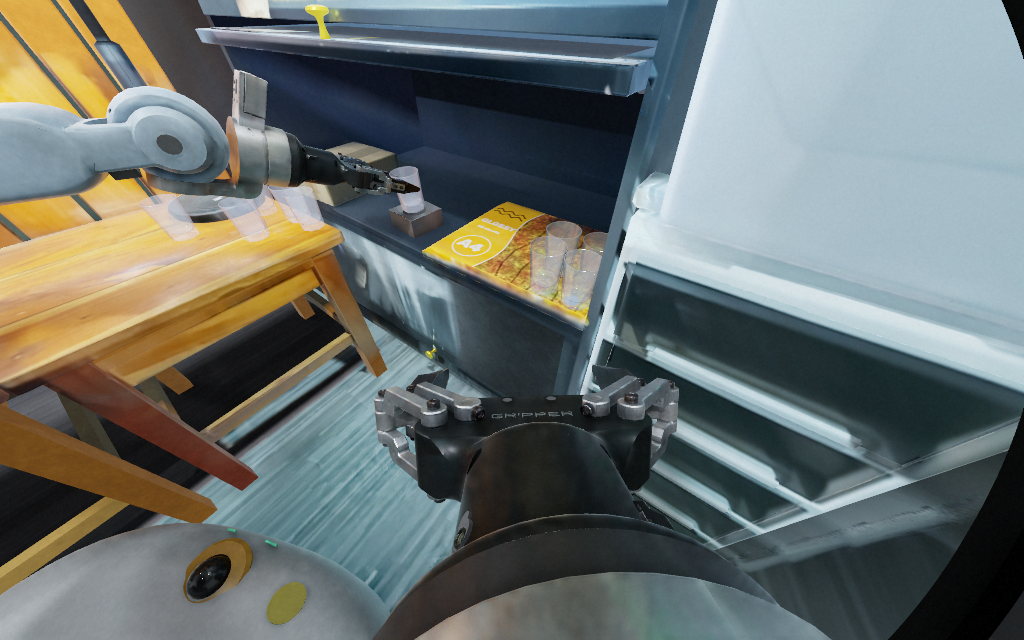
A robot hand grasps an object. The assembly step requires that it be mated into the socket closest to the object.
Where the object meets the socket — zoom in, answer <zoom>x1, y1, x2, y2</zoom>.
<zoom>360, 150, 460, 250</zoom>
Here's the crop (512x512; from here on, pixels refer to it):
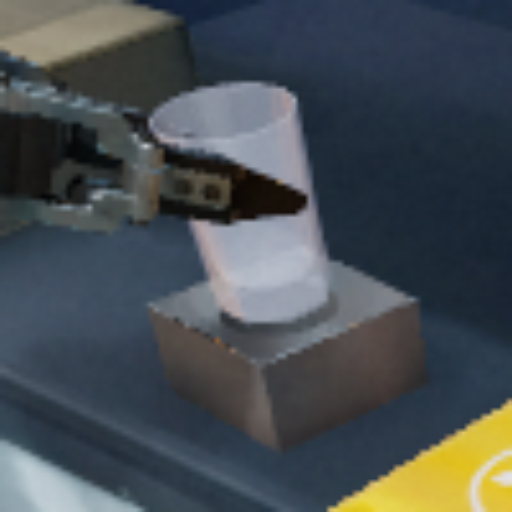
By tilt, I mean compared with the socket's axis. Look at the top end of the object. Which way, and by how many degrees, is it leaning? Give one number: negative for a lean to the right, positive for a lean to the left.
+4.2°
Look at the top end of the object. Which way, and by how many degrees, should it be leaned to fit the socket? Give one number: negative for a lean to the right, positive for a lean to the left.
-4.2°
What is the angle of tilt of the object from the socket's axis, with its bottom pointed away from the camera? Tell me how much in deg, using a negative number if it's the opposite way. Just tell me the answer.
0.8
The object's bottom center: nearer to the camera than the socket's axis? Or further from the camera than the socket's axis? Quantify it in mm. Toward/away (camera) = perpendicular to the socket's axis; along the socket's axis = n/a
Hard to tell from this view: probably between 4.0 mm nearer and 14.0 mm further. A closer look or another angle would help.
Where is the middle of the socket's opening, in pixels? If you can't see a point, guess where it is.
(279, 307)
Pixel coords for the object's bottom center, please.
(278, 299)
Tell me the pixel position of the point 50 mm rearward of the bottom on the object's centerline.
(239, 168)
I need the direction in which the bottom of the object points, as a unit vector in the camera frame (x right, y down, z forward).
[0.05, 0.68, 0.73]
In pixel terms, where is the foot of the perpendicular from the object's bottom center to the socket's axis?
(277, 299)
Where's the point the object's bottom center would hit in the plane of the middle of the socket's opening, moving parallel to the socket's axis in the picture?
(280, 308)
